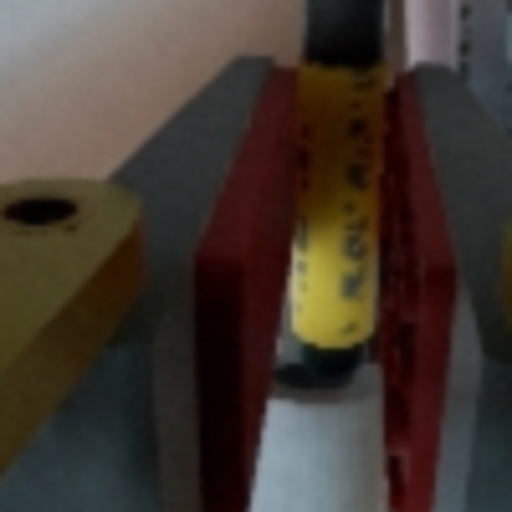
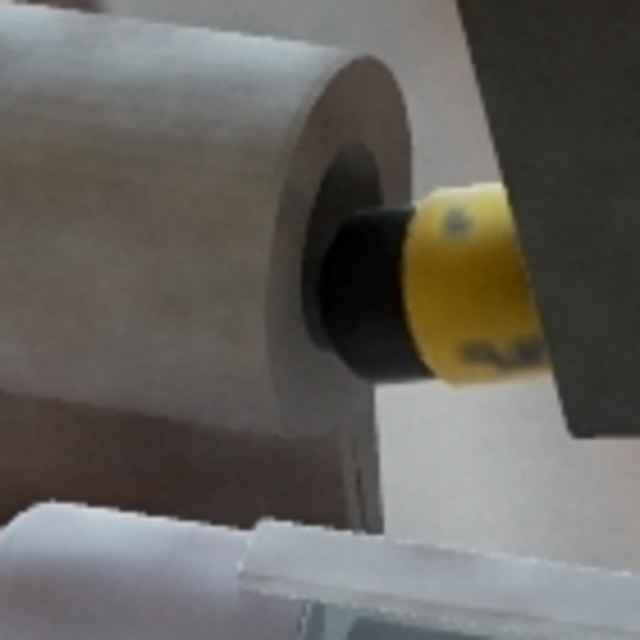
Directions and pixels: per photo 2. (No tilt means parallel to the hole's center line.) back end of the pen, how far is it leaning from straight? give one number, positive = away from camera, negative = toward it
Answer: -8°
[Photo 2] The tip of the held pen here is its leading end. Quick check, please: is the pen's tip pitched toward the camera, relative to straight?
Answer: No
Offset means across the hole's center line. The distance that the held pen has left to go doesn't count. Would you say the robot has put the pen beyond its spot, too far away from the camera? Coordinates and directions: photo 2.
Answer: No
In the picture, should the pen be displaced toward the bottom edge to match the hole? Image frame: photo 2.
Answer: No
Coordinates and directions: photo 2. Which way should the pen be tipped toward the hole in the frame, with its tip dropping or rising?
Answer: rising
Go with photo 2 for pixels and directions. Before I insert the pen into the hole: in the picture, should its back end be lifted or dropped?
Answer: Dropped
